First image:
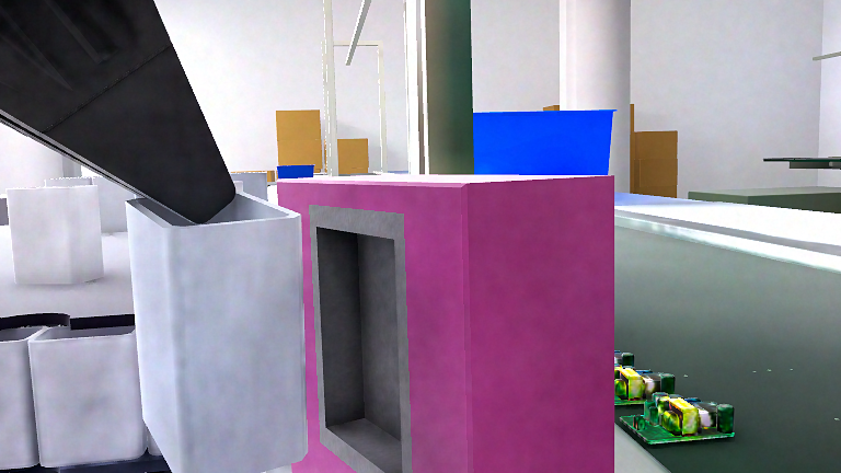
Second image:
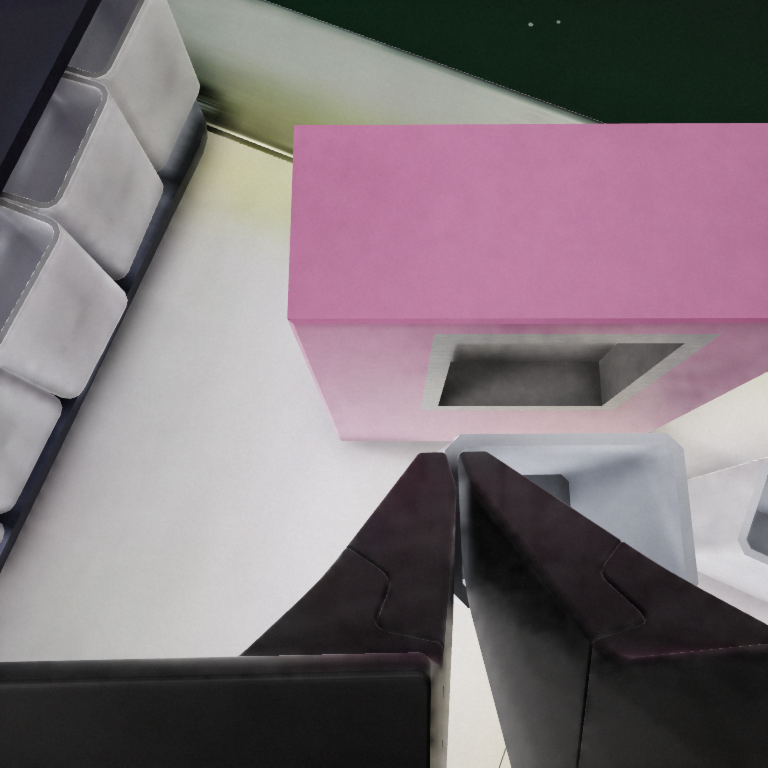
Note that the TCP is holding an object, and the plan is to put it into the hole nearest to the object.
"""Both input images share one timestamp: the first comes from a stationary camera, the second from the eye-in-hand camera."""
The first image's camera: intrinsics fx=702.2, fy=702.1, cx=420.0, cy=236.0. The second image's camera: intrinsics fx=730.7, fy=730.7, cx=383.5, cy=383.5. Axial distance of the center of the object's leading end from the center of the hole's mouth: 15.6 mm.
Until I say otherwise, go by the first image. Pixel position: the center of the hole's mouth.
[355, 345]

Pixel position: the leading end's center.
[274, 314]

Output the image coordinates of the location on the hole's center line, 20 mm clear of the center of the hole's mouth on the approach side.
[265, 361]

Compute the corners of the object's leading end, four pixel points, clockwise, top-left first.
[241, 191], [304, 215], [311, 455], [250, 391]

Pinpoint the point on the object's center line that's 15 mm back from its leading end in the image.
[201, 327]

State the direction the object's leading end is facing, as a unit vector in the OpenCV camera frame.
[0.84, -0.11, 0.53]

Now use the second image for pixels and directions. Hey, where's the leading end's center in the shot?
[520, 453]

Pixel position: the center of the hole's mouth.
[540, 379]

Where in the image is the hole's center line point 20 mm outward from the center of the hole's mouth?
[546, 482]

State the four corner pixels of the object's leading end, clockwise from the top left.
[408, 468], [450, 434], [676, 432], [568, 466]

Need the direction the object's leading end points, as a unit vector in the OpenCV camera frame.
[-0.02, -0.98, 0.22]

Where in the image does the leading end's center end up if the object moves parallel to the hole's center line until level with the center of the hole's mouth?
[517, 369]

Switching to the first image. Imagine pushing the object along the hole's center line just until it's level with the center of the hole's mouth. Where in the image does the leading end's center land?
[342, 305]

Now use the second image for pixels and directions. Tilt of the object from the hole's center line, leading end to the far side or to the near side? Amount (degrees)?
2 deg to the near side

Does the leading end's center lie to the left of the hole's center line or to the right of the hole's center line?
Left

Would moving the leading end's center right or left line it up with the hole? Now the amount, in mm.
4.3 mm right

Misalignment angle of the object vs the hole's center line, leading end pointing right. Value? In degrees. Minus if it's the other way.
-1

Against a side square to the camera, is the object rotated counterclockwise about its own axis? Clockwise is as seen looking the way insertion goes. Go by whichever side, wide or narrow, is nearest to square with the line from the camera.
No

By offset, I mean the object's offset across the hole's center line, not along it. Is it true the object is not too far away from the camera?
Yes

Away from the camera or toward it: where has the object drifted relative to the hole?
Toward it

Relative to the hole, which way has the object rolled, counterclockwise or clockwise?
Clockwise
